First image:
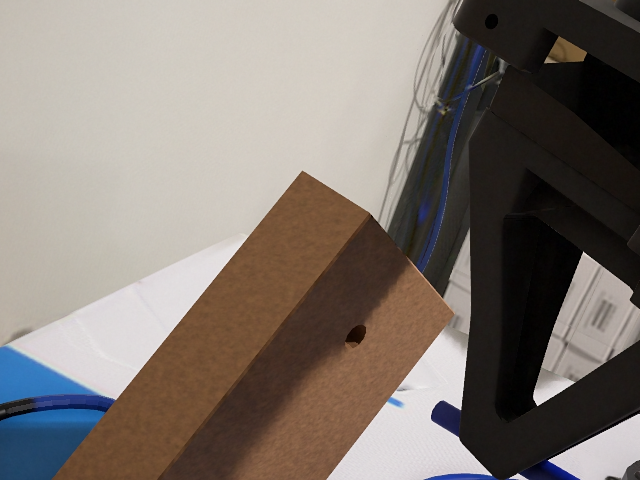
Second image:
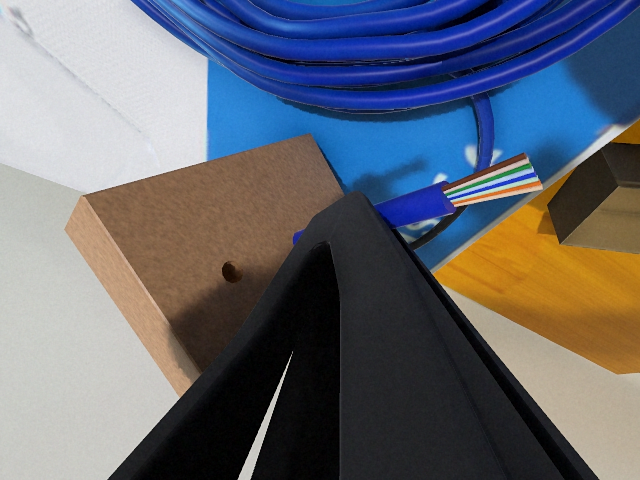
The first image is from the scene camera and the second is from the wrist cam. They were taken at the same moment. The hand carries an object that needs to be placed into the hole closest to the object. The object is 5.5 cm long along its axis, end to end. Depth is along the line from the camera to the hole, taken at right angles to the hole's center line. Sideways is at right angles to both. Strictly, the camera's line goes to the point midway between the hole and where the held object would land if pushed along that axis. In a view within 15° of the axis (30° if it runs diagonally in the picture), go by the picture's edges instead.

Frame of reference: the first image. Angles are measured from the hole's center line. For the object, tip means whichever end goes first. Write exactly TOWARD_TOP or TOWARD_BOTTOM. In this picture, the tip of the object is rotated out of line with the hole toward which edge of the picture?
TOWARD_BOTTOM
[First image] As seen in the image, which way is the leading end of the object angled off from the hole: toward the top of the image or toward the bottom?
bottom
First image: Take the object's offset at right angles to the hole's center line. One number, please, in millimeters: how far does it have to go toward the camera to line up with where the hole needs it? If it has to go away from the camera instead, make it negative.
-0.7 mm
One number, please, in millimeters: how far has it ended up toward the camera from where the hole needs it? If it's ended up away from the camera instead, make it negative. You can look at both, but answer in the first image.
+0.7 mm
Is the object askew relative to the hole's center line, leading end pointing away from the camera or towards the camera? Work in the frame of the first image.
away
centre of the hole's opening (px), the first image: (355, 336)
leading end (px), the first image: (438, 411)
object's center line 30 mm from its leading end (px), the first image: (540, 471)
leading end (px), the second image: (301, 241)
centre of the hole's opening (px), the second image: (232, 271)
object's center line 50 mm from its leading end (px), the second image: (497, 182)
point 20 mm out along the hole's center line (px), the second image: (267, 255)
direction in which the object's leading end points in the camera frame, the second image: [-0.66, 0.19, 0.72]
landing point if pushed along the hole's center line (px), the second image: (237, 270)
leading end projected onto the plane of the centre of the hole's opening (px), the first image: (350, 341)
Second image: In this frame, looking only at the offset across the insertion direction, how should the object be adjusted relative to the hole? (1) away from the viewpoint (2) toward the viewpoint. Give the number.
2
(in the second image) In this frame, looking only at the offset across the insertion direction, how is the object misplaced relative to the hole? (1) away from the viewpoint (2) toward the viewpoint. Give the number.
1
